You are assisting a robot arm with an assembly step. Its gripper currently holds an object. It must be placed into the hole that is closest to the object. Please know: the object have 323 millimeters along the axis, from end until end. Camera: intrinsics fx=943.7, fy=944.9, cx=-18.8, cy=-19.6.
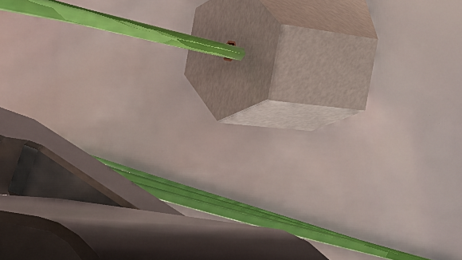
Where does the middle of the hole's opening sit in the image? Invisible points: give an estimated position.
x=229, y=51

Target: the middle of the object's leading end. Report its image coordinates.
x=241, y=54

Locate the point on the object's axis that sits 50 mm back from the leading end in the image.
x=111, y=21

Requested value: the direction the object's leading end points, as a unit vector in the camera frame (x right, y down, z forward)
[0.77, 0.20, 0.61]

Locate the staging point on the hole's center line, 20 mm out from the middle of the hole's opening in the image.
x=171, y=43

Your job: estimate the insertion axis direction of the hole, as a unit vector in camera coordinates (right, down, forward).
[0.88, 0.14, 0.46]

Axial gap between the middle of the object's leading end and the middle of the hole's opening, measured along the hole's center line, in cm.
0.18 cm

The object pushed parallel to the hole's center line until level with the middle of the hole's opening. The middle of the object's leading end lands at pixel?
x=246, y=55

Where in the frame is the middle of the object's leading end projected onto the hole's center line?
x=224, y=50

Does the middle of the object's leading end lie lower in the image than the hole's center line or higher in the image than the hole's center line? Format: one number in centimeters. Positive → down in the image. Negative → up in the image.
0.05

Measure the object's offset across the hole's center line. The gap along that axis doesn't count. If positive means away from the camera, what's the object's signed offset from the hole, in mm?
-6.6 mm

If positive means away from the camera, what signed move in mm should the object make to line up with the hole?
+6.6 mm

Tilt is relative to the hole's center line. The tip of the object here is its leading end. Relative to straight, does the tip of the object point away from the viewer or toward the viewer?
away

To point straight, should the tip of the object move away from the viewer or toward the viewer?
toward

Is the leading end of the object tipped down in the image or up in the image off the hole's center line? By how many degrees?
Down, 4°
